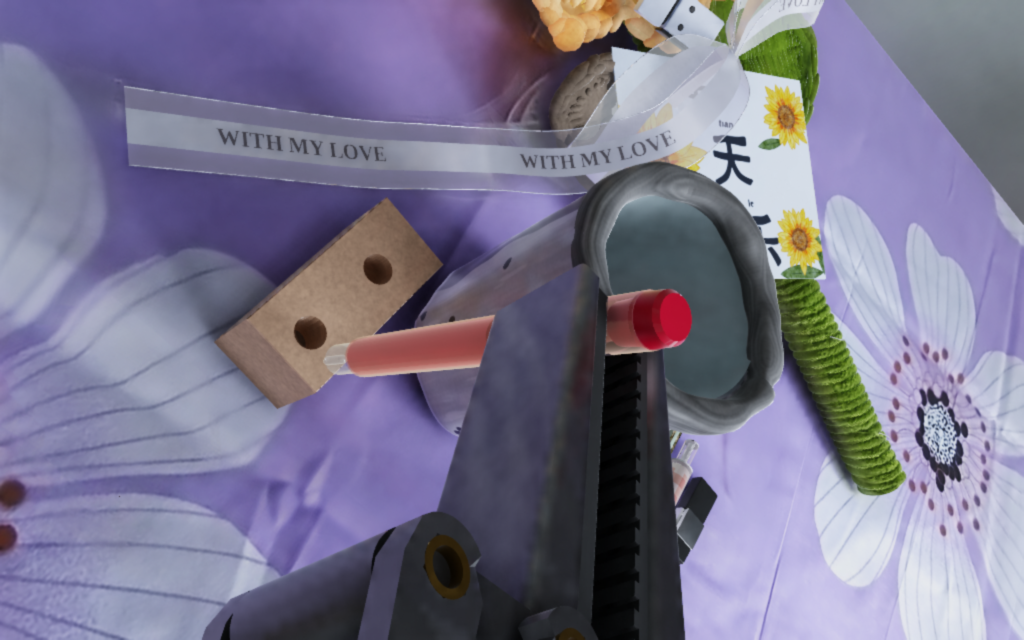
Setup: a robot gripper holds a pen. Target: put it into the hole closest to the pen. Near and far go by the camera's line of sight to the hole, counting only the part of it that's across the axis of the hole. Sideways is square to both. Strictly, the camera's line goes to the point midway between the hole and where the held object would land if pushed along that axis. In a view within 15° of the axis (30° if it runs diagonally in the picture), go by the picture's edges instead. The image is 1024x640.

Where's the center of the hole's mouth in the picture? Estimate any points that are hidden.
(310, 332)
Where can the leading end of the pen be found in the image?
(325, 361)
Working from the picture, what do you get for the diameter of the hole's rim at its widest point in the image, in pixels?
35 px
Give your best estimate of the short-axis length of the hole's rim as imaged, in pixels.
32 px
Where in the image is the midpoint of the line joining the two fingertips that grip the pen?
(577, 342)
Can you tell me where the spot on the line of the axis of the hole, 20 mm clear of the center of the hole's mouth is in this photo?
(340, 315)
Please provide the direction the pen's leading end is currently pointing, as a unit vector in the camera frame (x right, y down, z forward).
[-0.63, 0.10, 0.77]
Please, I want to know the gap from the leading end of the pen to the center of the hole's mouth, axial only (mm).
2.5 mm
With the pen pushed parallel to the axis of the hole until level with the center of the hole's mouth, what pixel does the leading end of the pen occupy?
(322, 362)
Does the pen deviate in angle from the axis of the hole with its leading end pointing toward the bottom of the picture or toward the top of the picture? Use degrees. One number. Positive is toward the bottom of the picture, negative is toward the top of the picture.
-8.3
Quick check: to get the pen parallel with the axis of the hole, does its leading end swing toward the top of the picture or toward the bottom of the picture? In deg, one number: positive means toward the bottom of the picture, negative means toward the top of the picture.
8.3
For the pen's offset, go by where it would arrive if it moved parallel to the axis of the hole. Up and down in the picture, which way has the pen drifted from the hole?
Down
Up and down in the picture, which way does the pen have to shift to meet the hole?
Up
